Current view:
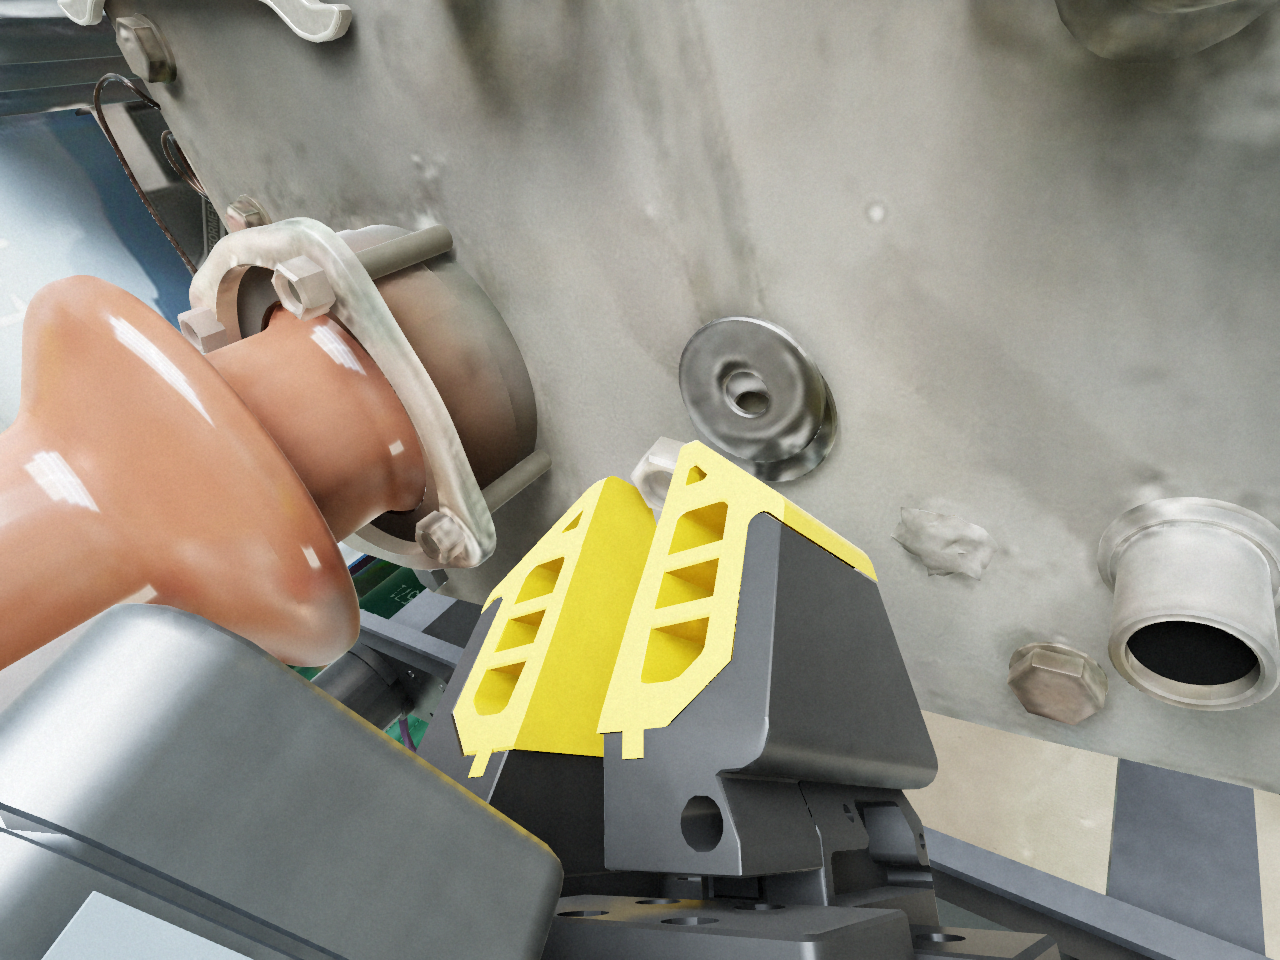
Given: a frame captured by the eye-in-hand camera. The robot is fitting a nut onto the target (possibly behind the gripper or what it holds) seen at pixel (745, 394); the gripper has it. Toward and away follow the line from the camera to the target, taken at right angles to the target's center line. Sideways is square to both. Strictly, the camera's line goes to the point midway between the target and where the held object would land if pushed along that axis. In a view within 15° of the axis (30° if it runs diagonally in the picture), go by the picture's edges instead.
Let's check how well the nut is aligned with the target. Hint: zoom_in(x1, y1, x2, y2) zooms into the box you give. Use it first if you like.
zoom_in(550, 220, 890, 560)
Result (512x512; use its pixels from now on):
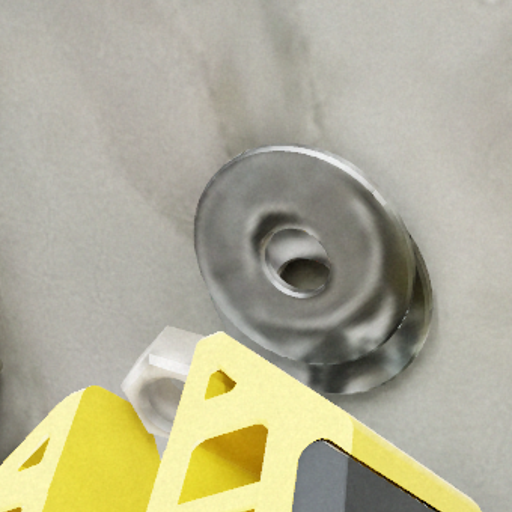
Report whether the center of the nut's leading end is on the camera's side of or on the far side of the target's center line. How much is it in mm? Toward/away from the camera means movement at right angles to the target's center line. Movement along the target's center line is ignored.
camera's side, 7.6 mm
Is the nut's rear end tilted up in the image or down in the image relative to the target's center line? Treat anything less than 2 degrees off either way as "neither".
down
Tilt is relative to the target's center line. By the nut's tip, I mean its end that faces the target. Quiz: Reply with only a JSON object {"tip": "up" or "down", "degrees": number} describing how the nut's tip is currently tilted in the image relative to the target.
{"tip": "up", "degrees": 10}
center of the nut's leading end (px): (193, 373)
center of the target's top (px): (295, 262)
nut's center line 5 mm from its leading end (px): (181, 395)
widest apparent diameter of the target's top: 241 px
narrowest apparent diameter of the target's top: 195 px
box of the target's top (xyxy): [192, 147, 411, 366]
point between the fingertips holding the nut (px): (165, 369)
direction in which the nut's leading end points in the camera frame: [0.40, -0.63, 0.67]
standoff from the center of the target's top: 45.0 mm
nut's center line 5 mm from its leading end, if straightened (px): (176, 391)
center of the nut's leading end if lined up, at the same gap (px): (164, 392)
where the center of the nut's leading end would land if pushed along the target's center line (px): (324, 242)
